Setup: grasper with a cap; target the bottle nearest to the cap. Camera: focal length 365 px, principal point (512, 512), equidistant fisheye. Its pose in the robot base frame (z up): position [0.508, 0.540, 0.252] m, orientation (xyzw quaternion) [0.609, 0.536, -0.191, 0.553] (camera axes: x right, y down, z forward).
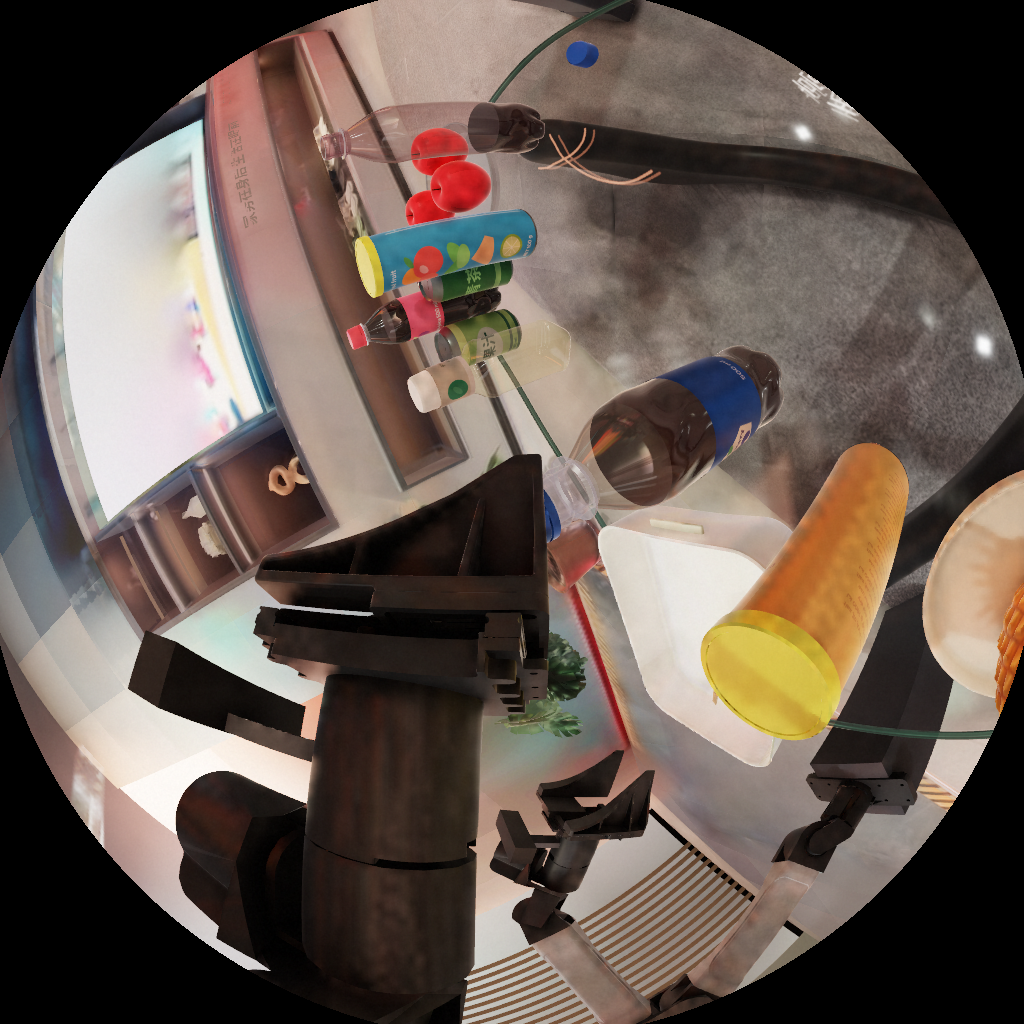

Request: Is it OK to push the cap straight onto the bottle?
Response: Yes. It's lined up and straight, so guide it straight on.

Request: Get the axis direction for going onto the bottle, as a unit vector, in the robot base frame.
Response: [0.00, 0.00, -1.00]

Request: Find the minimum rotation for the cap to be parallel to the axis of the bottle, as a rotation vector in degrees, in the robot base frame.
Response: [-1, 0, 0]

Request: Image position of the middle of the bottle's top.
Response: (543, 506)

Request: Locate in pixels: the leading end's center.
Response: (539, 508)

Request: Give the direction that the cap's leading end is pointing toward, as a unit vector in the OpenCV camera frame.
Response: [0.83, -0.46, 0.31]

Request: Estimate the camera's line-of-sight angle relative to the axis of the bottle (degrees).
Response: 66.9 degrees

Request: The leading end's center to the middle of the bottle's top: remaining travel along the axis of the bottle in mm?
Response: 2.1 mm

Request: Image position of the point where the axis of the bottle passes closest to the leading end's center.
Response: (539, 508)

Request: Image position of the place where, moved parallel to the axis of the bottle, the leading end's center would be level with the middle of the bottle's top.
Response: (543, 505)
